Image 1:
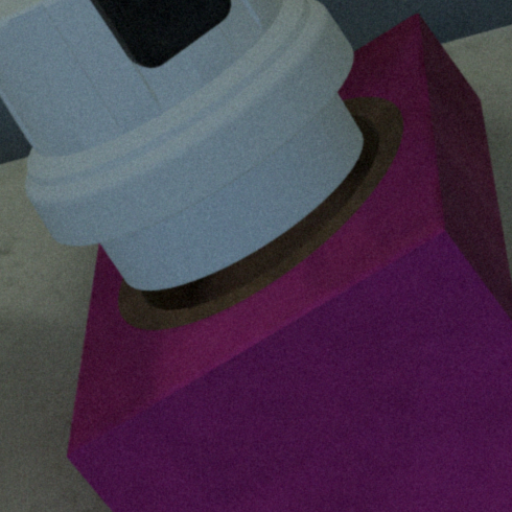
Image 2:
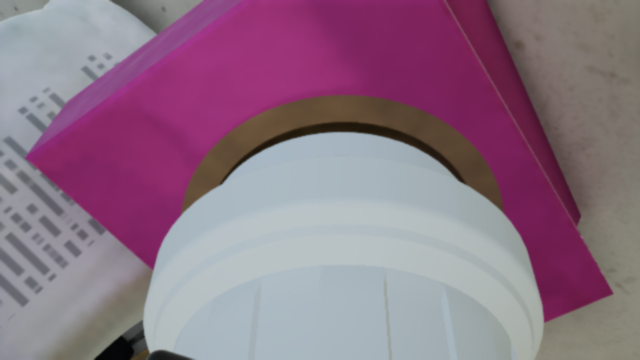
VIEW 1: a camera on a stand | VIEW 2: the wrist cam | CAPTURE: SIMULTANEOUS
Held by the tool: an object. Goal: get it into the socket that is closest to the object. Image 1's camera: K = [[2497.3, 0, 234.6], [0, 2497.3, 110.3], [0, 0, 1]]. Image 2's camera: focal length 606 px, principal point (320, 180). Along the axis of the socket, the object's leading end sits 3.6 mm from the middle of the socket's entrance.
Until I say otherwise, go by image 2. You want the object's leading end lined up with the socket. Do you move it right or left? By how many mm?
Right, 0.3 mm
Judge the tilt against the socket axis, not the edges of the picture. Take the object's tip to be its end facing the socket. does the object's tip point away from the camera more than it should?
no
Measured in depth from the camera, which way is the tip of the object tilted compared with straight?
Toward the camera
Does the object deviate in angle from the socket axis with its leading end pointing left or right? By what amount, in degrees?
Right, 1°
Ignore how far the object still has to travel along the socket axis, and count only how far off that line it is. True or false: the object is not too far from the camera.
True
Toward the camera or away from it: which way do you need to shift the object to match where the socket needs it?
Away
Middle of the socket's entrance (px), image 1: (258, 210)
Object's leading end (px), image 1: (243, 206)
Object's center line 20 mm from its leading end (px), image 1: (193, 128)
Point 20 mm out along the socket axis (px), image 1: (203, 138)
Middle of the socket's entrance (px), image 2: (341, 239)
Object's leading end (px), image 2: (340, 239)
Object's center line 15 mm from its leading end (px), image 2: (341, 293)
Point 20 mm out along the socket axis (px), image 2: (344, 304)
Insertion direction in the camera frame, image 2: [0.00, -0.56, 0.83]
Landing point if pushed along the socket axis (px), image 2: (340, 229)
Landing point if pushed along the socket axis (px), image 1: (253, 219)
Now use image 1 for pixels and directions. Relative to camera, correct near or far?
Far
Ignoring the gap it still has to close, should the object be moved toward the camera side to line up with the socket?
No
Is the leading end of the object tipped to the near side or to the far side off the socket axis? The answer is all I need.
Near side
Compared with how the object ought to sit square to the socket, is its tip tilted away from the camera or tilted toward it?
Toward it
